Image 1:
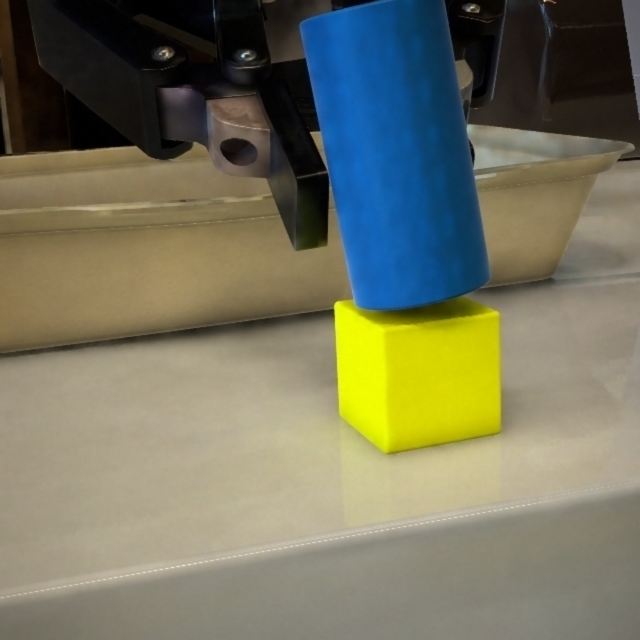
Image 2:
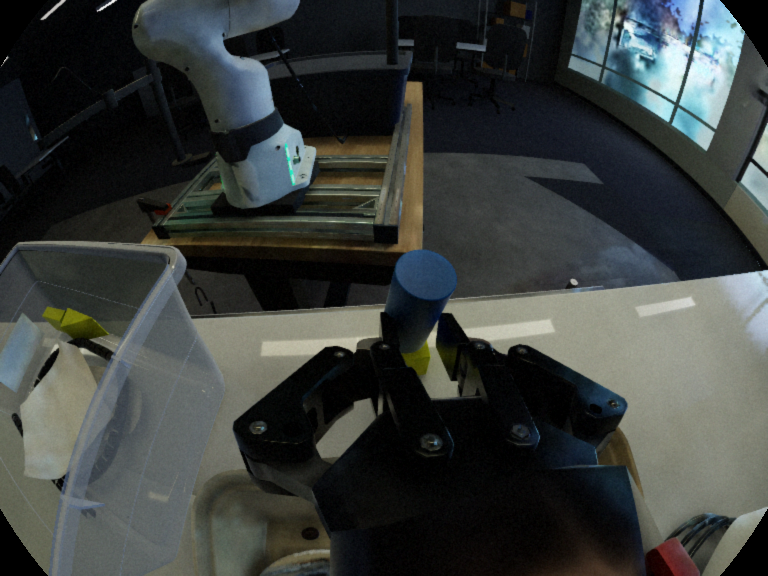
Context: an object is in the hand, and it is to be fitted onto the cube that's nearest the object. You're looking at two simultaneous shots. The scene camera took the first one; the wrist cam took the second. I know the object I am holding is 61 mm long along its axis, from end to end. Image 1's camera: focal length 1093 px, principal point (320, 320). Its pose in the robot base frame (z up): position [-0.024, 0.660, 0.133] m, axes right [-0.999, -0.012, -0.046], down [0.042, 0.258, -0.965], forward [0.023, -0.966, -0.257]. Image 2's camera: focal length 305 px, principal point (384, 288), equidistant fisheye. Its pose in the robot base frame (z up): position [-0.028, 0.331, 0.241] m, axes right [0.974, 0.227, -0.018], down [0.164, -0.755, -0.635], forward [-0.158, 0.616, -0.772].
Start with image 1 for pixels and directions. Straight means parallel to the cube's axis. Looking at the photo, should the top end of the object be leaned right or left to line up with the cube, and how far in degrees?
Right, 10°

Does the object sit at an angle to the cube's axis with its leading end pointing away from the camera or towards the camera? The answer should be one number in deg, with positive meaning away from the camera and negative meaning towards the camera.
-2

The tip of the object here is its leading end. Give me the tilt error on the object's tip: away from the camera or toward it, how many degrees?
Toward the camera, 2°

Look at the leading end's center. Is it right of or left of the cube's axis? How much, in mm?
Right, 1.9 mm

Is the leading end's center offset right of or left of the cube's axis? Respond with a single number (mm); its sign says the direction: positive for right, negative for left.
1.9

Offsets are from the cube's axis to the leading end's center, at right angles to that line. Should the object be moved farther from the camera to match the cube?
Yes

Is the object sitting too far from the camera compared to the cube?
No
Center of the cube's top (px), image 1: (414, 305)
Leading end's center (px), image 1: (422, 291)
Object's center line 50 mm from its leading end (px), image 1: (376, 59)
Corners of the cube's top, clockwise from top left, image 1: (332, 300), (443, 285), (502, 311), (380, 329)
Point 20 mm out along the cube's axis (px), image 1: (412, 216)
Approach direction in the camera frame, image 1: [0.05, 0.97, 0.26]
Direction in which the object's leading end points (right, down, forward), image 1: [0.21, 0.96, 0.20]
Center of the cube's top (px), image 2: (404, 340)
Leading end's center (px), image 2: (403, 331)
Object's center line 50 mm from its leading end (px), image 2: (422, 286)
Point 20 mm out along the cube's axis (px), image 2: (406, 323)
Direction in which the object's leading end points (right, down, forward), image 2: [-0.13, 0.56, 0.82]
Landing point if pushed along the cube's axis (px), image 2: (403, 335)
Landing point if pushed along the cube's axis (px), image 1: (423, 309)
